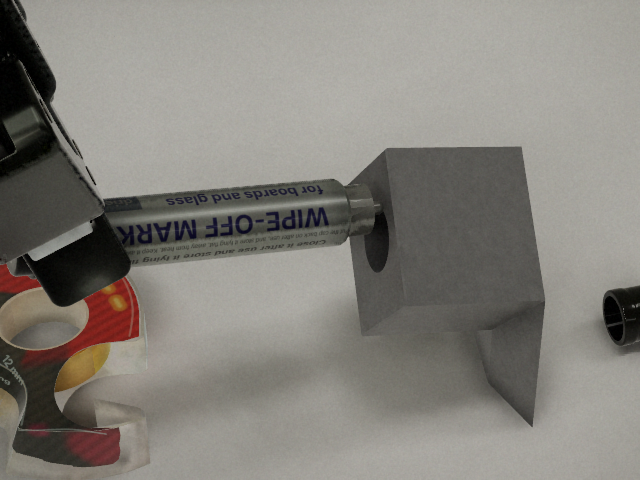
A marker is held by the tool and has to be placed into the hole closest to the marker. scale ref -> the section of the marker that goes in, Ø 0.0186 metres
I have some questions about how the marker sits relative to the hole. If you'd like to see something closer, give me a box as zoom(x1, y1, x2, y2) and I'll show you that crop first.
zoom(200, 60, 570, 430)
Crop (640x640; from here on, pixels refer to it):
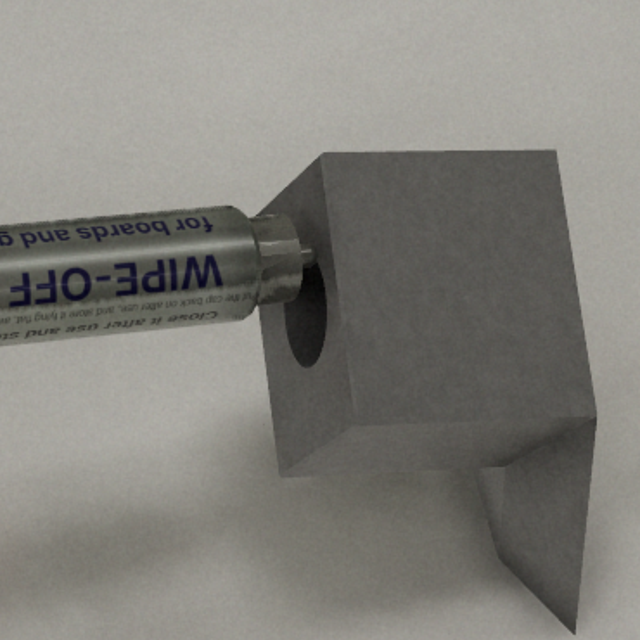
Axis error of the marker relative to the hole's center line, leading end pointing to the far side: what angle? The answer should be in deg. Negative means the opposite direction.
+4
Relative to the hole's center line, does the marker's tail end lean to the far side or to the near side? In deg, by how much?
Near side, 4°
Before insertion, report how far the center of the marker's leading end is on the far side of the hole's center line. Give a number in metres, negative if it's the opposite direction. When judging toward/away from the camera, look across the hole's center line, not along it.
-0.0095
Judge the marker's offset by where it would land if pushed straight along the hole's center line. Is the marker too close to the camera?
Yes.
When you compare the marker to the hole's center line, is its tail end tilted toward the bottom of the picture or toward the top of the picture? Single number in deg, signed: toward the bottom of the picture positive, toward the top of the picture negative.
+4
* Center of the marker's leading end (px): (316, 254)
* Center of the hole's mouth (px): (305, 309)
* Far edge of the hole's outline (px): (284, 309)
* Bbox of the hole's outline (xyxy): [284, 250, 326, 367]
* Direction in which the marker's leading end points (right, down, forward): [0.91, -0.10, 0.40]
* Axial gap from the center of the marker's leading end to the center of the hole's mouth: 0.0015 m
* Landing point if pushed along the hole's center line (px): (325, 253)
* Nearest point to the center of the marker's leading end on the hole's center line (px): (296, 309)
